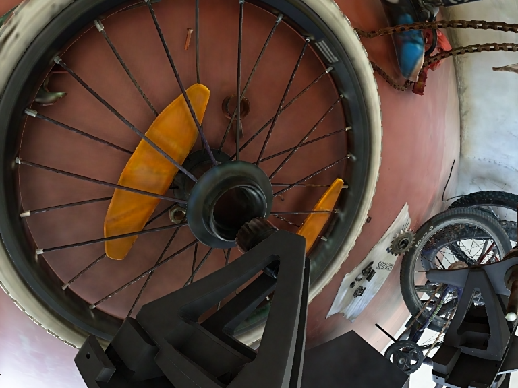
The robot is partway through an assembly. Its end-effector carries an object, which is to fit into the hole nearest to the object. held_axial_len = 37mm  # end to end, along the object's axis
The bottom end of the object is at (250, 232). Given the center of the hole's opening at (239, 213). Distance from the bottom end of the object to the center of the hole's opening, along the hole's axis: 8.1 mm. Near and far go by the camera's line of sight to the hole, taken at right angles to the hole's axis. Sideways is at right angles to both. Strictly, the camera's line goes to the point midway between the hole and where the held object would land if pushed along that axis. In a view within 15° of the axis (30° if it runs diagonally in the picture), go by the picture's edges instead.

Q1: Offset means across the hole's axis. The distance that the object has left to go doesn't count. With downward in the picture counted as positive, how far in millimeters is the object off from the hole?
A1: +4 mm
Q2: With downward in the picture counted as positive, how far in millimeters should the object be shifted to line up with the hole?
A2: -4 mm
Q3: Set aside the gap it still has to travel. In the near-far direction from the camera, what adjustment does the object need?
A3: Move it nearer the camera.
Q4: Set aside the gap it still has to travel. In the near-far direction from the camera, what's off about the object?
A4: It's too far from the camera.
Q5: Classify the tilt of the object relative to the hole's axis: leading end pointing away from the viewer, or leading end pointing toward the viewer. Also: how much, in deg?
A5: 11 degrees toward
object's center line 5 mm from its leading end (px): (256, 237)
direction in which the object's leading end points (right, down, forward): [-0.60, -0.45, 0.66]
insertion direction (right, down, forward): [-0.51, -0.33, 0.80]
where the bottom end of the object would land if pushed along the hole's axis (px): (244, 226)
